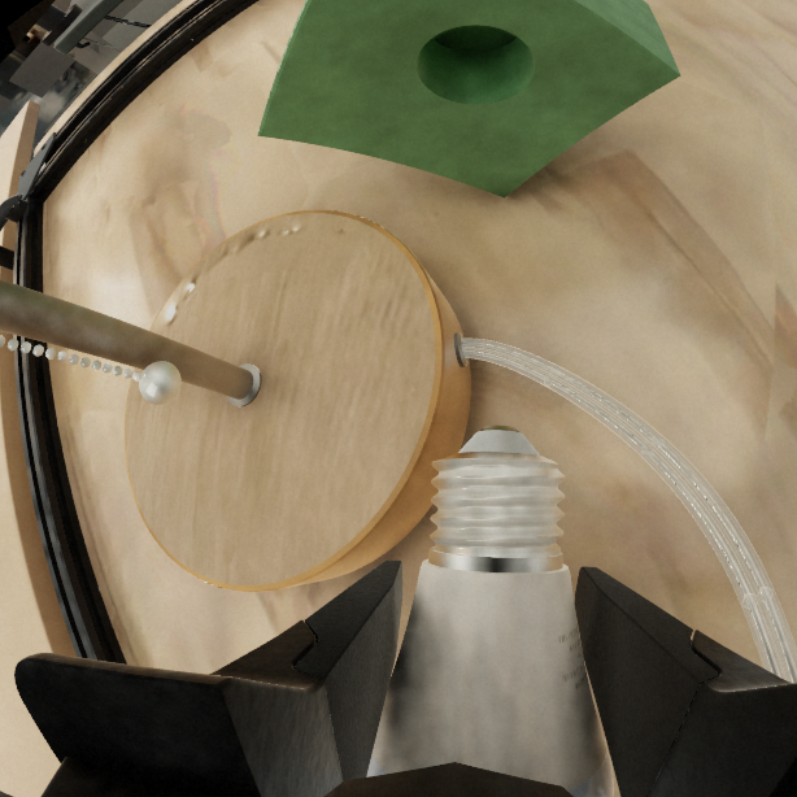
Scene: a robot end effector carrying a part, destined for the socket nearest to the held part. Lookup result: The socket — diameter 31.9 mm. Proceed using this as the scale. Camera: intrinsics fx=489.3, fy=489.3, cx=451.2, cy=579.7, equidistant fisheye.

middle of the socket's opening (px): [476, 67]
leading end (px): [499, 426]
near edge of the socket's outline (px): [473, 25]
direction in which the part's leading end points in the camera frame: [0.03, -0.99, -0.16]
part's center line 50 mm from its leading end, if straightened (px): [497, 674]
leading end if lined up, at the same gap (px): [483, 423]
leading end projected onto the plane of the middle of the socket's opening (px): [488, 73]
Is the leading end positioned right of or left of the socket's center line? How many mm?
right, 3 mm
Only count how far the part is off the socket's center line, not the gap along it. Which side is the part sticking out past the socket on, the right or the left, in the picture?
right
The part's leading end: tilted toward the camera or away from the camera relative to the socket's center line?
toward
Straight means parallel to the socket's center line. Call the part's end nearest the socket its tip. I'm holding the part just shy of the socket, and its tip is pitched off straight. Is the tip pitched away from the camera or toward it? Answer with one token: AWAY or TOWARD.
TOWARD
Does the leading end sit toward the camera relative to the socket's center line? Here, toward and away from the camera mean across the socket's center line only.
no
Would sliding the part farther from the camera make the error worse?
Yes
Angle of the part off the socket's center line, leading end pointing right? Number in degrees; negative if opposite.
+1
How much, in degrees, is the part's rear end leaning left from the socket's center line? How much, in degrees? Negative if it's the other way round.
+1
